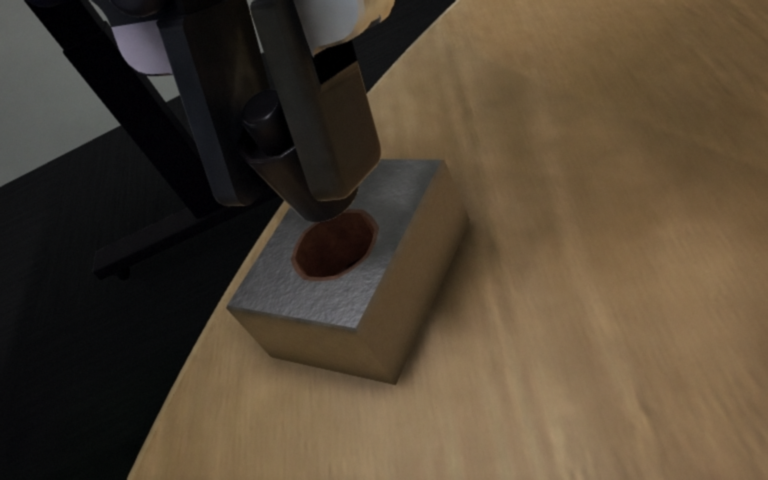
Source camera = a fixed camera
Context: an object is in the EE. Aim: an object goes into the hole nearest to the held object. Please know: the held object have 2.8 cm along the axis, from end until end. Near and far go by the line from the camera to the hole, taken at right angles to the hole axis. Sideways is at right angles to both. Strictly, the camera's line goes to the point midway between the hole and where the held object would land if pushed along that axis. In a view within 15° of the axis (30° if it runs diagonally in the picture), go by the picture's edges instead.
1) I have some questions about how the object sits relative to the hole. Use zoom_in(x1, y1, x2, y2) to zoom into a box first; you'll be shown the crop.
zoom_in(190, 0, 530, 340)
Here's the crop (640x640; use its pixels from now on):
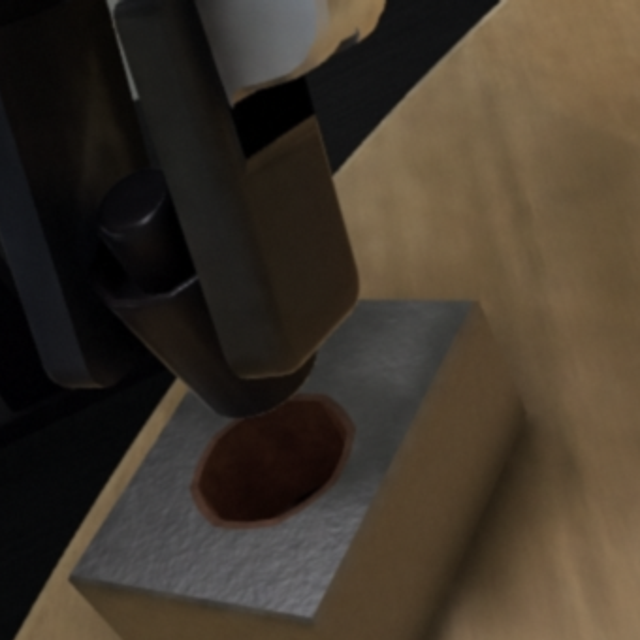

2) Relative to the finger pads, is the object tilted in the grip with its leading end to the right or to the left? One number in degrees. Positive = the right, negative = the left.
1

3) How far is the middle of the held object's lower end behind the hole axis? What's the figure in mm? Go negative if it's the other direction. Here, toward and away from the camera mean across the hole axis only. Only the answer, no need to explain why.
-2

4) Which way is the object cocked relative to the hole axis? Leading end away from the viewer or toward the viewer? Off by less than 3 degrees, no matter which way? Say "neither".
Away

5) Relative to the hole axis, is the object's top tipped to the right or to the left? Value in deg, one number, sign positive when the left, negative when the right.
4

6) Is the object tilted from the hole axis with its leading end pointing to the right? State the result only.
Yes

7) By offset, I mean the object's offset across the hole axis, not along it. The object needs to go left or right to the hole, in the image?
Left

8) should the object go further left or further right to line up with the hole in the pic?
further left
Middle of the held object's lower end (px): (258, 364)
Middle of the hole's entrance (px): (271, 458)
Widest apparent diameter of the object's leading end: 135 px
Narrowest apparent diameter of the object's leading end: 93 px
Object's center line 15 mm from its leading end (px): (197, 283)
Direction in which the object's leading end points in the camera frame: [0.37, 0.53, 0.76]
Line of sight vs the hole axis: 50 degrees
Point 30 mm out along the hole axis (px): (157, 284)
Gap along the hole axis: 15 mm
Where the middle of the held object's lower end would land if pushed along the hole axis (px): (310, 448)
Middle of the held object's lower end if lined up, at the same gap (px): (217, 376)
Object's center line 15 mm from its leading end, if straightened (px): (199, 269)
